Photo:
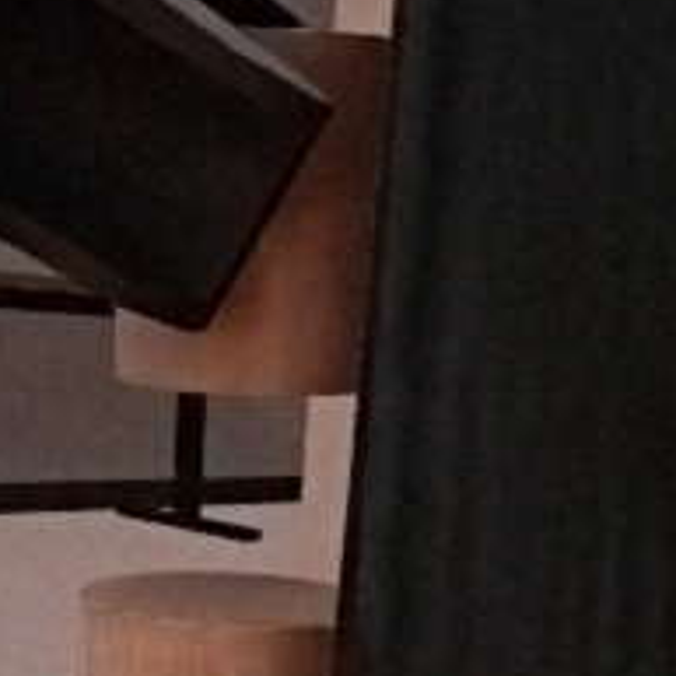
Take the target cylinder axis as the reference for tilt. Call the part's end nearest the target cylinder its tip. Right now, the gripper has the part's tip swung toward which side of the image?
Right
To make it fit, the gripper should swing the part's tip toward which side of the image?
Left
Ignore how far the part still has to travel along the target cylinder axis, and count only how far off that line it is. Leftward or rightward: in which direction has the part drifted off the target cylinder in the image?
Rightward
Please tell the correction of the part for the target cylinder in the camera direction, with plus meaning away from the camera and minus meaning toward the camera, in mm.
-4 mm
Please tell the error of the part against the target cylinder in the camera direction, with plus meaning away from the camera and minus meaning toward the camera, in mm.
+4 mm
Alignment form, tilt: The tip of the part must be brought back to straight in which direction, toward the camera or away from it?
The tip must be brought back 5.5° toward the camera.
